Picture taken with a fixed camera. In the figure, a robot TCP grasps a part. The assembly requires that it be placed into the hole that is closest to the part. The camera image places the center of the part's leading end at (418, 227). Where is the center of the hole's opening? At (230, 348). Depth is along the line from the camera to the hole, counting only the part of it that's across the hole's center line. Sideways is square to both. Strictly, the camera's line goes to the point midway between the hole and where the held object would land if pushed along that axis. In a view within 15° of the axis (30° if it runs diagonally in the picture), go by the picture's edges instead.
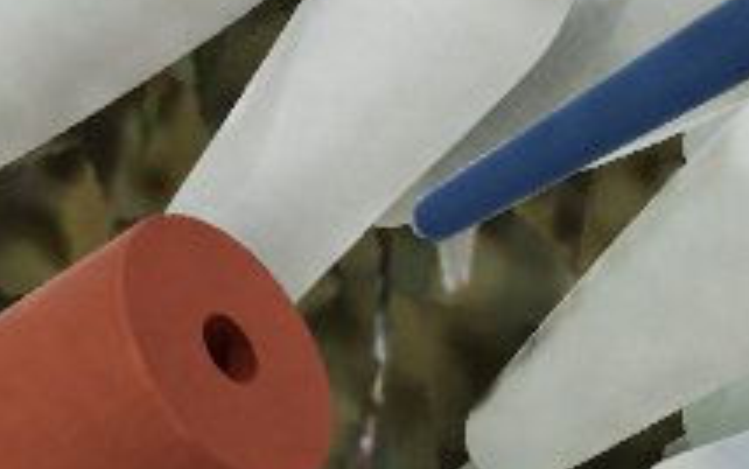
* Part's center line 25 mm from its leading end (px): (708, 53)
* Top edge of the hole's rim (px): (208, 314)
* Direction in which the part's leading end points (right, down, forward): [-0.70, 0.38, 0.61]
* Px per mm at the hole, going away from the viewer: 7.8
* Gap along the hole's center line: 18.6 mm
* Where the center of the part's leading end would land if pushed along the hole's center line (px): (212, 356)
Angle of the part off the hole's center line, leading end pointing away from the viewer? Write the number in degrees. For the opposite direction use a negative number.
5
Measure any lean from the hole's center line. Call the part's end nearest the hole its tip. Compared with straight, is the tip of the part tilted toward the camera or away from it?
The tip is tilted 5° away from the camera.
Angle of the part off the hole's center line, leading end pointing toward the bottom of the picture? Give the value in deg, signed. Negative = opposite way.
-1
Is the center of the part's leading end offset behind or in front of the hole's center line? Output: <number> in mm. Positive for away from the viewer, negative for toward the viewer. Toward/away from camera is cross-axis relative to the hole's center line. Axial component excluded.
-2.5
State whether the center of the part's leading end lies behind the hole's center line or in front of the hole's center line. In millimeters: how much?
In front, 2.5 mm
